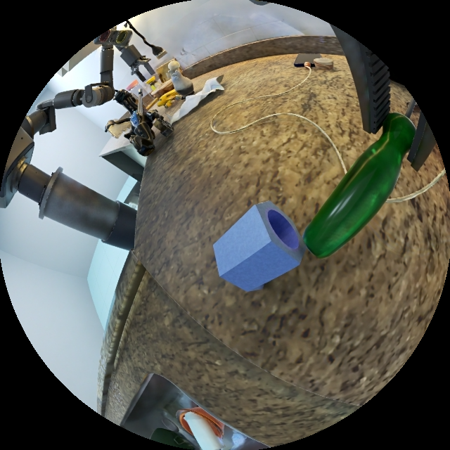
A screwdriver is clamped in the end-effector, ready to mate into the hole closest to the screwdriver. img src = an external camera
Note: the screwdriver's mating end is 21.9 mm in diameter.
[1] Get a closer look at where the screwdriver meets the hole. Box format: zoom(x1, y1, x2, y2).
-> zoom(230, 110, 450, 330)
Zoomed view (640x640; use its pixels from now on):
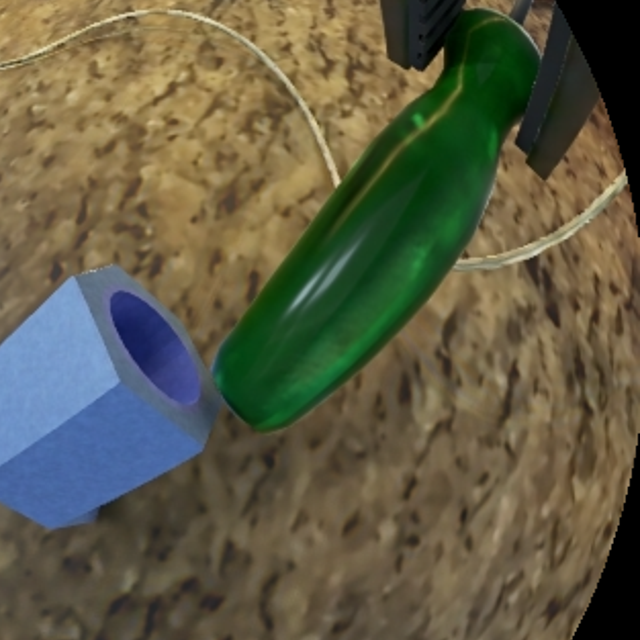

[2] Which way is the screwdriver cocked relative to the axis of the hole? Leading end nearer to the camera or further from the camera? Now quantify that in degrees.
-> nearer, 3°

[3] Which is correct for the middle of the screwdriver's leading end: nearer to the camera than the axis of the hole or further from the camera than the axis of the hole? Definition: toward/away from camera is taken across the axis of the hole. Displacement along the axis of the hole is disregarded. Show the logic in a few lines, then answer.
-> Leading end at (234, 405), hole at (158, 345)
Gap along the axis ≈ 4.7 mm
Pushed straight in, it lands at (214, 419)
Its miss has a component of 6.4 px further from the camera
Scale that way ≈ 2.0 px/mm
Offset = 6.4 / 2.0 = 3.2 mm
Answer: further

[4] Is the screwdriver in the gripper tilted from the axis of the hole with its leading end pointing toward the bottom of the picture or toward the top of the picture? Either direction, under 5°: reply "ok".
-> down
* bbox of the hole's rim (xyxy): [109, 290, 200, 405]
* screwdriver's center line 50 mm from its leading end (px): (422, 188)
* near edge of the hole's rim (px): (130, 355)
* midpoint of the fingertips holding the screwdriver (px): (490, 69)
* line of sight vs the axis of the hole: 69°
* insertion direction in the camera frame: [-0.56, 0.58, 0.60]
